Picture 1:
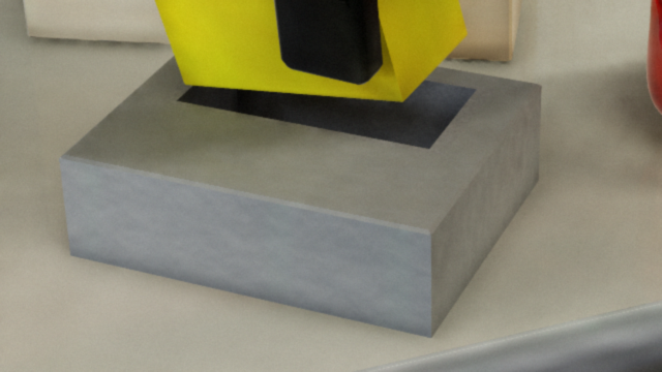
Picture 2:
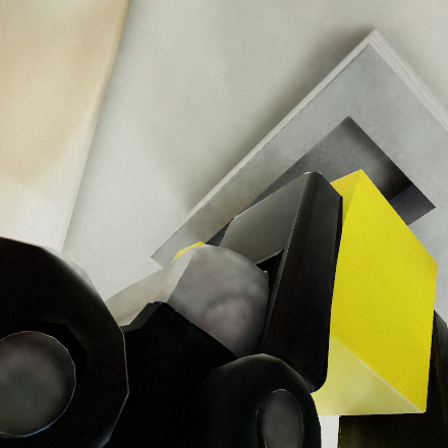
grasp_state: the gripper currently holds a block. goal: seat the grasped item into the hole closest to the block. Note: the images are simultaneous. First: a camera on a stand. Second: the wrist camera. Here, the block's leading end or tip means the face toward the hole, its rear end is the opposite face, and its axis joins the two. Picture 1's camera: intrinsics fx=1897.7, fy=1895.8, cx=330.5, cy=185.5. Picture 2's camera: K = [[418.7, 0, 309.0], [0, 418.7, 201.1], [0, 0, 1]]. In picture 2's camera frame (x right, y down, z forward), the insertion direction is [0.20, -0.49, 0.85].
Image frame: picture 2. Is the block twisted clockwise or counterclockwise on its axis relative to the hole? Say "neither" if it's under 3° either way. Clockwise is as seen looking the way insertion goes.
clockwise
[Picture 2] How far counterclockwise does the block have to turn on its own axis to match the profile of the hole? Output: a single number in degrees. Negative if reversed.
9
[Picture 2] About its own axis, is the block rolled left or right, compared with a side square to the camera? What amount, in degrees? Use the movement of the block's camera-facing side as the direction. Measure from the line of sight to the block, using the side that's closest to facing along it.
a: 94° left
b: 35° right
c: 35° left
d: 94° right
b
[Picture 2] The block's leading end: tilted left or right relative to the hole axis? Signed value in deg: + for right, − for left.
0
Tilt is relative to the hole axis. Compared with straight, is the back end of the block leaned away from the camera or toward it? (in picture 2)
Away from the camera
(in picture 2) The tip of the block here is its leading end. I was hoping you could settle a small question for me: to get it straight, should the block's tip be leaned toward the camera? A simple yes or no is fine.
No
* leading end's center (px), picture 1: [323, 61]
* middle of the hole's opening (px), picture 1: [326, 95]
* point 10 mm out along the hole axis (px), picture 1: [325, 55]
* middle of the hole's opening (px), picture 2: [300, 233]
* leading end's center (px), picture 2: [292, 255]
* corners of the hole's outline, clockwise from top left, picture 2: [191, 255], [348, 114], [436, 207], [266, 318]
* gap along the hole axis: 8.6 mm
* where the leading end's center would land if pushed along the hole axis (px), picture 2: [300, 235]
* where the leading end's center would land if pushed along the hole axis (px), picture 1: [325, 95]
